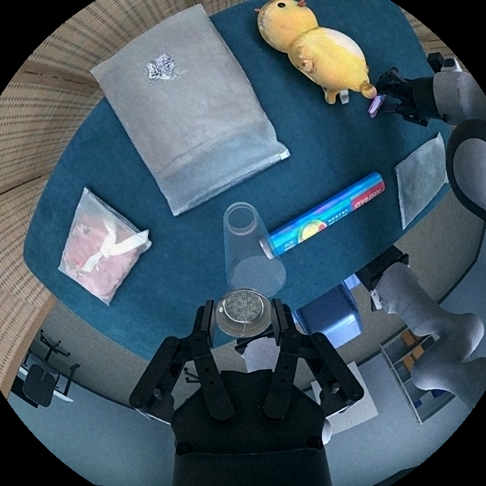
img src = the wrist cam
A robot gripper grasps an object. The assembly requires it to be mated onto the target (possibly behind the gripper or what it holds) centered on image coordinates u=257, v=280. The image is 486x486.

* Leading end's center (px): (243, 306)
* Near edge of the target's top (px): (253, 256)
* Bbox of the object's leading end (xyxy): [221, 288, 264, 323]
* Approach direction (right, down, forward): [-0.11, -0.49, 0.86]

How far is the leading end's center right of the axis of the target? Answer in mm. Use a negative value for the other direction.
-19

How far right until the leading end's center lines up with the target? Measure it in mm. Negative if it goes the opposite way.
19

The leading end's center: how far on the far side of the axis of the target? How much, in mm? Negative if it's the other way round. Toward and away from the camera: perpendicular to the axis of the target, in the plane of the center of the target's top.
-6

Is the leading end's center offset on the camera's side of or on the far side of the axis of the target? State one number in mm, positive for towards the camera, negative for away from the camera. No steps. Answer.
6

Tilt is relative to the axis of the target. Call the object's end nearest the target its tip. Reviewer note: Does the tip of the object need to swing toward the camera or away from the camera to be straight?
The tip needs to swing 16.7° toward the camera.

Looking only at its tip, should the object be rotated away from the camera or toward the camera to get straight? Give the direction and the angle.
Toward the camera, 16.7°
